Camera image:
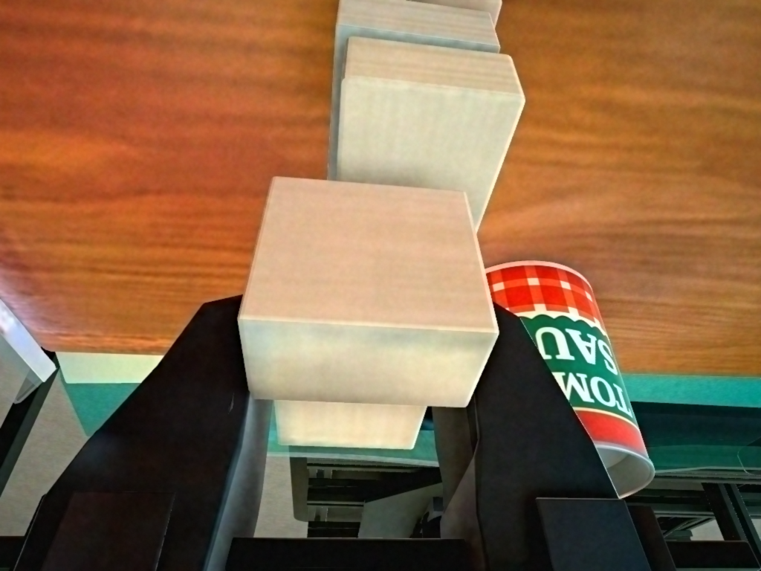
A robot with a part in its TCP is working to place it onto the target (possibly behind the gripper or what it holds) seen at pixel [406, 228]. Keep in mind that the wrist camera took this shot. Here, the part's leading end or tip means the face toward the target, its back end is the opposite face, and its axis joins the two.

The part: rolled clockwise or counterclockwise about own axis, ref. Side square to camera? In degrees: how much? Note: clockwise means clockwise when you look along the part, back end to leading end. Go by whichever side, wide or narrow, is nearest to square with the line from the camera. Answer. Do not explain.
Clockwise, 3 degrees
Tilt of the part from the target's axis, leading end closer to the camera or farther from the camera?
Farther
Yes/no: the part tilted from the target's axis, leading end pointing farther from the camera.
Yes
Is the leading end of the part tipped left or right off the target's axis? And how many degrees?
Left, 1 degree
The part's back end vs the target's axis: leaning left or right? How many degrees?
Right, 1 degree
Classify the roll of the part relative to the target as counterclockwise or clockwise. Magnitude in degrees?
Counterclockwise, 1 degree
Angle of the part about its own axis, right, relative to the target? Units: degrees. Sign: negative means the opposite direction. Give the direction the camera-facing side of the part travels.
-1
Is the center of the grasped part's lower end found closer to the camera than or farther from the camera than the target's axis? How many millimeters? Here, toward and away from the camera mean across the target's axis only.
Farther, 7 mm
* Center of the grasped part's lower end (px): (357, 312)
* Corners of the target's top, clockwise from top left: (339, 75), (531, 96), (446, 319), (327, 312)
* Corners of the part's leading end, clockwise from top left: (271, 173), (467, 189), (410, 397), (285, 392)
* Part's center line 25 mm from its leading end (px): (354, 431)
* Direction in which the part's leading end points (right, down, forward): [-0.02, -0.72, 0.70]
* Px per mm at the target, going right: 4.9
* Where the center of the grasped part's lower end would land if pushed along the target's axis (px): (358, 250)
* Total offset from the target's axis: 12 mm
